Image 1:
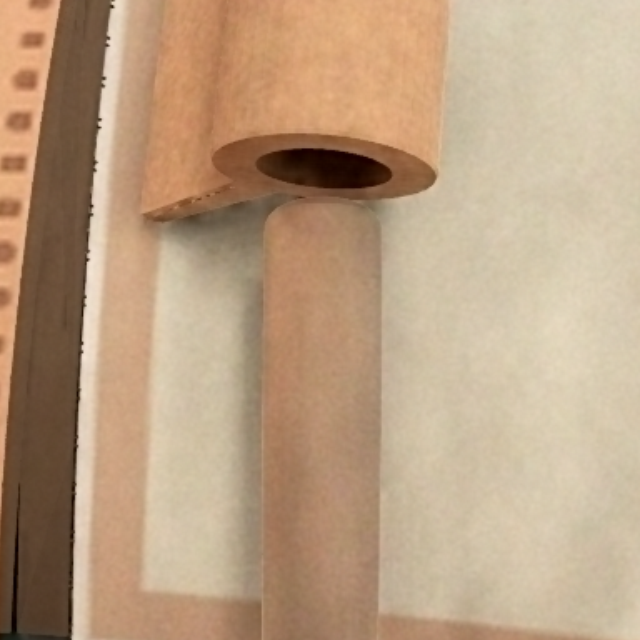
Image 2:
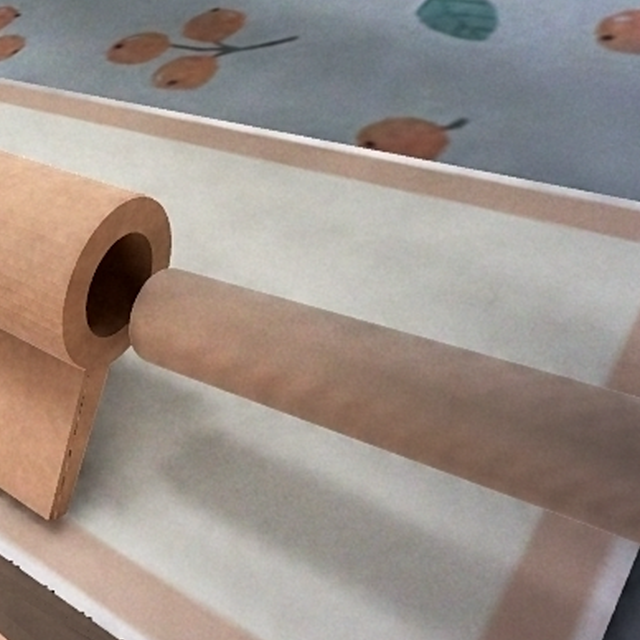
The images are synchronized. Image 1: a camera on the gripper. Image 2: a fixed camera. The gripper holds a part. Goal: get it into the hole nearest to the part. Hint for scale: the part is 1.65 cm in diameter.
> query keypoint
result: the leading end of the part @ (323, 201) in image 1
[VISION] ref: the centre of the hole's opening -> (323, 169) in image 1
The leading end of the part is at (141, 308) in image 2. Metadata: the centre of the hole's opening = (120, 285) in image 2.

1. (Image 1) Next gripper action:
Tilt the part's back end 4 degrees to the left, pivoting on its leading end. Move the part 4.3 mm nearer to the camera. Then slide it straight in.
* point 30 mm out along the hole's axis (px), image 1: (305, 377)
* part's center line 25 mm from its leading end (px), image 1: (322, 370)
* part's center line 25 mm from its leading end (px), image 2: (283, 354)
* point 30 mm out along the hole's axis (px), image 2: (286, 353)
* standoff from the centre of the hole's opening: 3.5 mm
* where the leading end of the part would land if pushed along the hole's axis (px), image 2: (125, 301)
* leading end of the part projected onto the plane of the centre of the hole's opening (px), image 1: (325, 178)

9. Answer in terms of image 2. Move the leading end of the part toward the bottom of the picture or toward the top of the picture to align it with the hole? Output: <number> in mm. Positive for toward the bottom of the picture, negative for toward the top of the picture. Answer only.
-2.2

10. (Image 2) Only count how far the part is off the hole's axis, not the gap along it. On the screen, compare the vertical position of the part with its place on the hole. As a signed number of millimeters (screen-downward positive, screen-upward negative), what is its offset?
+2.2 mm
